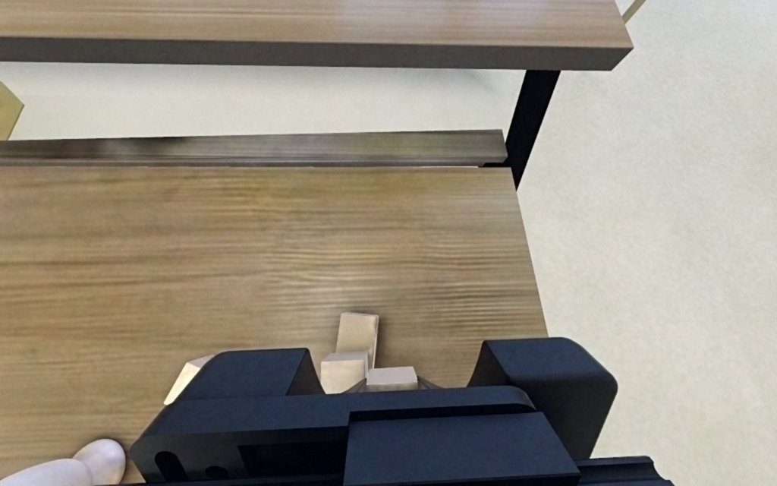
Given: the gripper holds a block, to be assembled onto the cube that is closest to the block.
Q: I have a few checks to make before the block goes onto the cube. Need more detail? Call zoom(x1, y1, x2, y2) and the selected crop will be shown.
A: zoom(270, 256, 500, 486)
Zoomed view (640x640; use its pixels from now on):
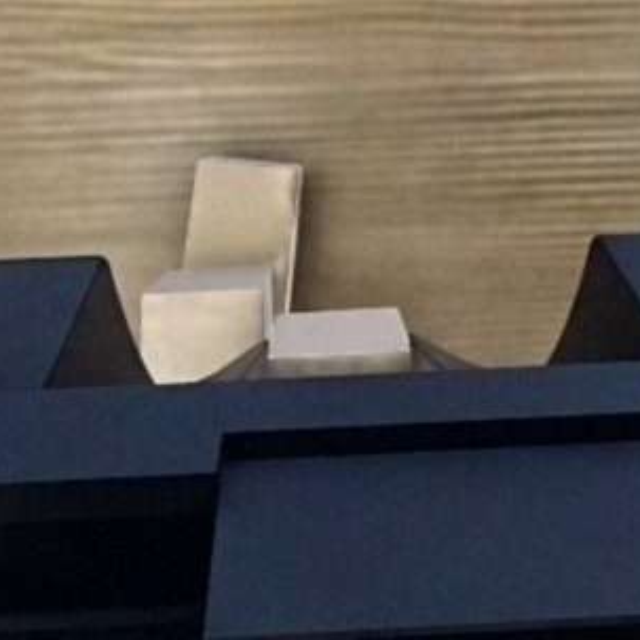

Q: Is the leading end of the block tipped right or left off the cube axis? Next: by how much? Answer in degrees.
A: Right, 1 deg

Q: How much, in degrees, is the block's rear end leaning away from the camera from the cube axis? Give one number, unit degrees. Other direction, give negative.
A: 2

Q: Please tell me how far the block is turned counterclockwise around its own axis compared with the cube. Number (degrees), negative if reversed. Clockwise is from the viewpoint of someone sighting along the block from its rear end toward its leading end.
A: 0

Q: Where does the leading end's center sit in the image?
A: [339, 379]

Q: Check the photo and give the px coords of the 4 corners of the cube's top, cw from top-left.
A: [140, 294], [264, 287], [267, 427], [137, 436]

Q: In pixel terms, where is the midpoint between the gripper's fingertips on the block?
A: [333, 354]

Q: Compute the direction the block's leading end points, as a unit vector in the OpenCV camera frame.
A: [-0.02, 0.22, 0.98]

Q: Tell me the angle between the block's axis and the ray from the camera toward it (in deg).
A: 19 deg

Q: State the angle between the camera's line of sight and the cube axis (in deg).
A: 18 deg

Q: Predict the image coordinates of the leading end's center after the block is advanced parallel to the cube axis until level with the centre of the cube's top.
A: [338, 377]
